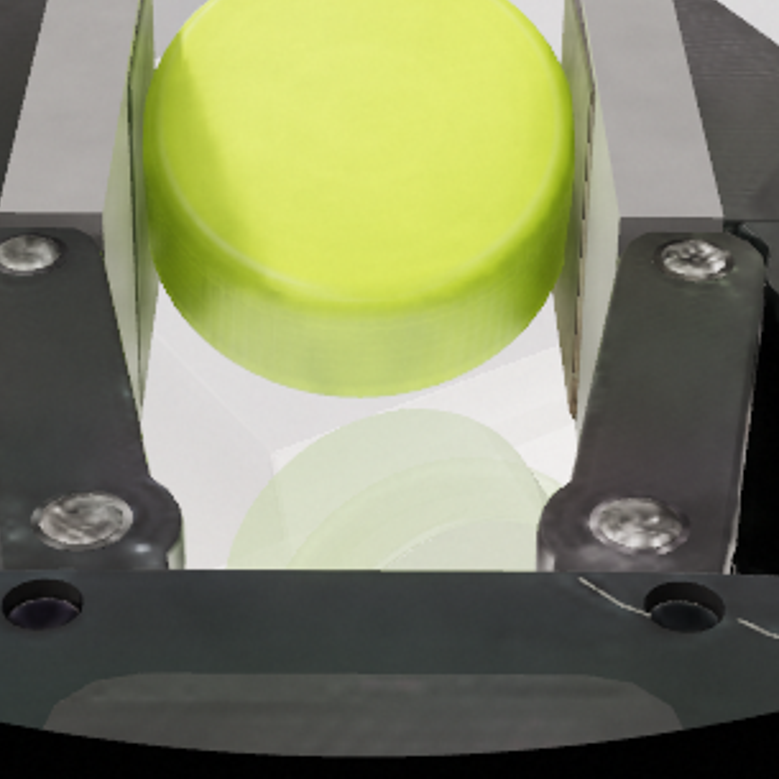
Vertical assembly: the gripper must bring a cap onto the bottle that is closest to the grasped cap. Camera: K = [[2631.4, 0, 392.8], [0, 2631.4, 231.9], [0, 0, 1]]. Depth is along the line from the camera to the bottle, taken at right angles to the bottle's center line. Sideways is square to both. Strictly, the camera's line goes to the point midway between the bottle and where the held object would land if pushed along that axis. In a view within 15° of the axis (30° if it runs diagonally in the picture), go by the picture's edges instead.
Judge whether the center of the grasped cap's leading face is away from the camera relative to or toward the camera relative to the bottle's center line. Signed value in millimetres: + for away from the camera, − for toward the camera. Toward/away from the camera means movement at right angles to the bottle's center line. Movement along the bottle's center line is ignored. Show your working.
Leading end at [358, 210], bottle at [380, 556]
Gap along the axis ≈ 21.4 mm
Pushed straight on, it lands at [467, 371]
Its miss has a component of 97.5 px away from the camera
Scale that way ≈ 10.39 px/mm
Offset = 97.5 / 10.39 = 9.4 mm
=> 9.4
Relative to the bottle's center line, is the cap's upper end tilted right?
yes
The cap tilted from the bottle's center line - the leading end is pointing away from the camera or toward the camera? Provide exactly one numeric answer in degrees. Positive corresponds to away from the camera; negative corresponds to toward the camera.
18
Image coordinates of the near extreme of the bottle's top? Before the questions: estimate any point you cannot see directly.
[463, 676]
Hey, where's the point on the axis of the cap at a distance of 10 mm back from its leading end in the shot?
[360, 132]
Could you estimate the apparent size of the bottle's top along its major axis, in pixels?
347 px
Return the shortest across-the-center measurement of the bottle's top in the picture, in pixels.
273 px
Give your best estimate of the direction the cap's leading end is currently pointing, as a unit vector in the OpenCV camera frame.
[-0.02, 0.52, 0.86]
